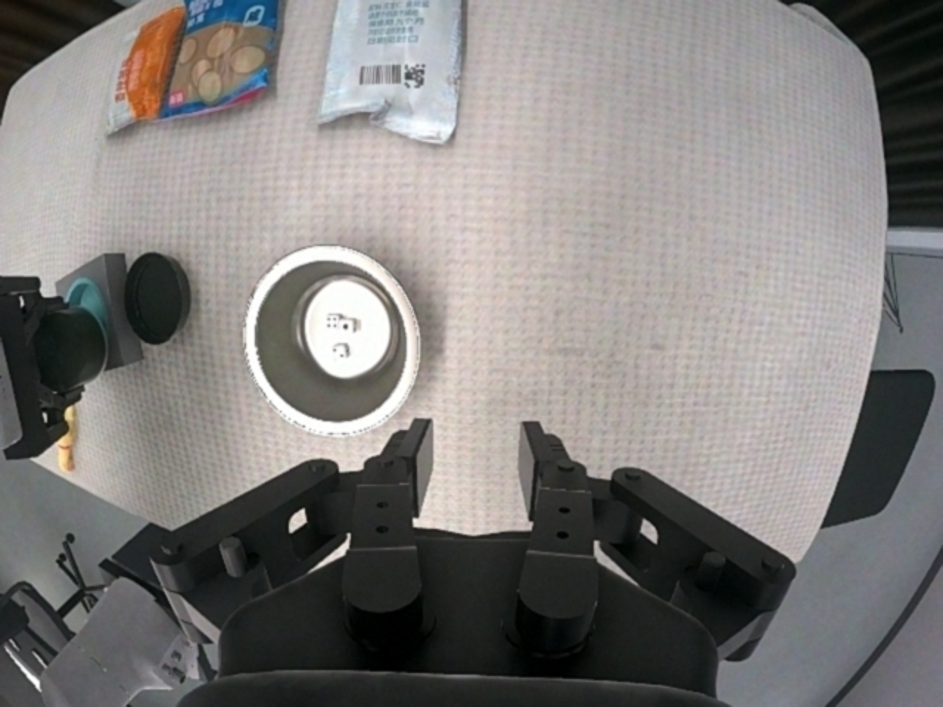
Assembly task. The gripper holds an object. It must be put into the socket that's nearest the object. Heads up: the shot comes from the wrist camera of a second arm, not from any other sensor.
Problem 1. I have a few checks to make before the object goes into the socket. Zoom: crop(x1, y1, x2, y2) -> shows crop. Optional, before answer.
crop(0, 260, 200, 460)
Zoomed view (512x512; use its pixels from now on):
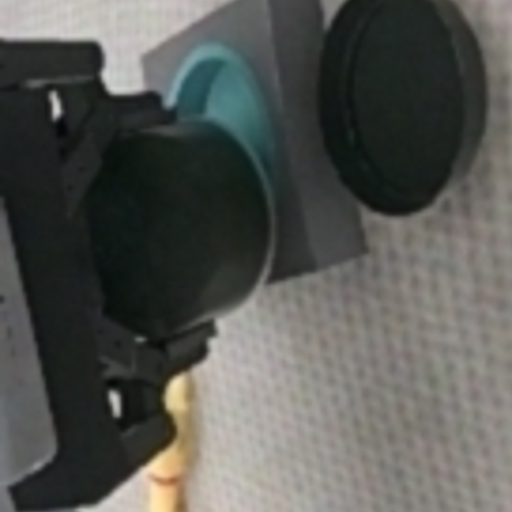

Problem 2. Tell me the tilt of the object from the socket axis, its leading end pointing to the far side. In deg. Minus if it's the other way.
20.2

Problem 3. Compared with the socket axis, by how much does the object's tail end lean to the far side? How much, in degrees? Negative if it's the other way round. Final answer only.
-20.2

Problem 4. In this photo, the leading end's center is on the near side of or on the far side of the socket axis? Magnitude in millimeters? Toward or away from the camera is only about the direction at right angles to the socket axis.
Unclear from this view: probably between 11.0 mm to the near side and 2.0 mm to the far side. A closer look or another angle would help.

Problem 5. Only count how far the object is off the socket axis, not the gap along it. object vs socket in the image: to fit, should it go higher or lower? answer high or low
high

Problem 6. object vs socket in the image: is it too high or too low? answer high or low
low

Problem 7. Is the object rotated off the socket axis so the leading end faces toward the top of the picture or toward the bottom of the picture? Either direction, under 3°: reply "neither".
neither

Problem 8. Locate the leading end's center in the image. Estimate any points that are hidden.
[203, 218]

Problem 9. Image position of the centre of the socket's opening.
[216, 158]

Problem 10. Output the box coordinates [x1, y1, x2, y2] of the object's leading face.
[136, 116, 276, 316]

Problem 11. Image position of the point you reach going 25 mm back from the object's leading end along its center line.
[168, 228]

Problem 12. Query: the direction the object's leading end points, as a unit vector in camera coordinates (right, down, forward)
[-0.32, -0.16, 0.93]

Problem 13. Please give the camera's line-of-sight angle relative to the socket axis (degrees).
56.3

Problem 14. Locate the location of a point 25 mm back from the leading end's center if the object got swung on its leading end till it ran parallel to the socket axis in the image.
[155, 231]

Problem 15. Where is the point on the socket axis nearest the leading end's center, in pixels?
[189, 164]

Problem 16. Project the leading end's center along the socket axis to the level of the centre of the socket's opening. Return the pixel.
[229, 210]
